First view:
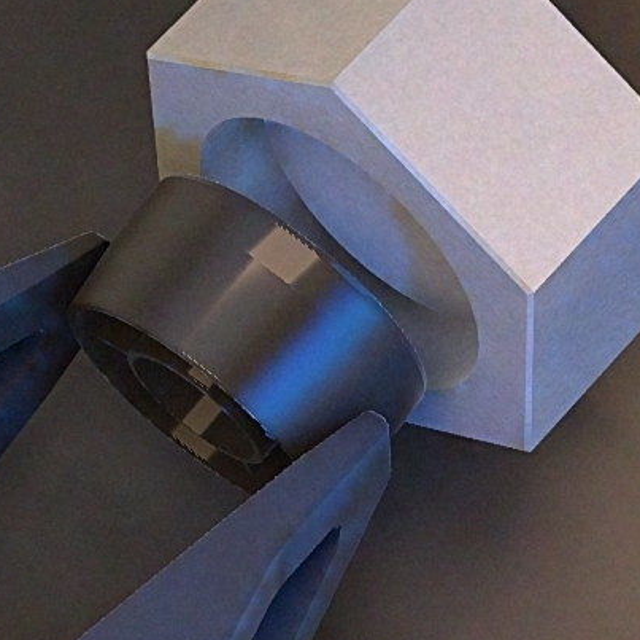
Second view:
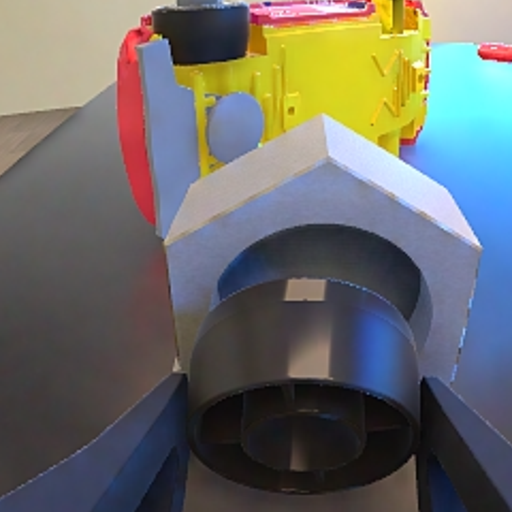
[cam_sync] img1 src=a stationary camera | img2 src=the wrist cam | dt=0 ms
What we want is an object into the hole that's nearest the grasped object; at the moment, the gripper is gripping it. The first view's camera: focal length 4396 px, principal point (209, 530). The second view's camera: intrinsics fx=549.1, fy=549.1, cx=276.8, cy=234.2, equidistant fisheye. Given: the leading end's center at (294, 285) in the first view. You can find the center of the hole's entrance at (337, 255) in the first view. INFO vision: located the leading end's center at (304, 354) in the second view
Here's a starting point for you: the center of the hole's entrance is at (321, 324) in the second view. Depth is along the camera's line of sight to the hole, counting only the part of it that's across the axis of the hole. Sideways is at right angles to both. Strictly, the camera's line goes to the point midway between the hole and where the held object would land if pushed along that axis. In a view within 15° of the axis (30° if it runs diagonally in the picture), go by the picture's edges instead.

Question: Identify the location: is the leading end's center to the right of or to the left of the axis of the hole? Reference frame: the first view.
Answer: left
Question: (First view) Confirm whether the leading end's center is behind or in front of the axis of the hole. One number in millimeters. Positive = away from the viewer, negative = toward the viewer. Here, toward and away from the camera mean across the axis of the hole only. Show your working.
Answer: The first view: leading end at (294, 285), hole at (337, 255)
The second view: leading end at (304, 354), hole at (321, 324)
Let g be the gap along the axis, d the offset away from the first view's camera, and s the offset to the right in the first view
s ≈ -1.4 mm
In the first view it looks 7.0 mm out along the axis: 0.9 g + 0.44 d = 7.0
In the second view it looks -3.9 mm across the axis (right is positive): -0.49 d + 0.87 s = -3.9
Solving: g = 5.1 mm, d = 5.5 mm
Answer: +5.5
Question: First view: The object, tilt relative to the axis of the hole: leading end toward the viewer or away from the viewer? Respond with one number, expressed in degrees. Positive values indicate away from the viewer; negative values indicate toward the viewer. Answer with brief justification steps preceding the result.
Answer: Leading end at (294, 285)
20 mm back along its center line: (205, 394)
If it were straight, that would be at (202, 381)
The difference has a component of 10.4 px away from the viewer
At about 2.97 px/mm, that's 10.4 / 2.97 = 3.5 mm
Its tail end leans asin(3.5 / 20) = 10° that way, so its leading end points toward the viewer
Answer: -10
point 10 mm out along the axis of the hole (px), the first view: (291, 303)
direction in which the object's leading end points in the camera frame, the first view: [0.62, -0.76, 0.21]
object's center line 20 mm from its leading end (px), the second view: (303, 434)
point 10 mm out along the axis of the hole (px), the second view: (322, 353)
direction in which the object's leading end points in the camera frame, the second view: [0.04, -0.62, 0.78]
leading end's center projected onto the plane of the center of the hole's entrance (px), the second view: (304, 339)
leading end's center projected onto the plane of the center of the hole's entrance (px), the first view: (317, 261)
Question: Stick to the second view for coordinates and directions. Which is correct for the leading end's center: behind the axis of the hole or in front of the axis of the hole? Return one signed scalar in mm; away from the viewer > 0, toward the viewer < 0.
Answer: +4.1
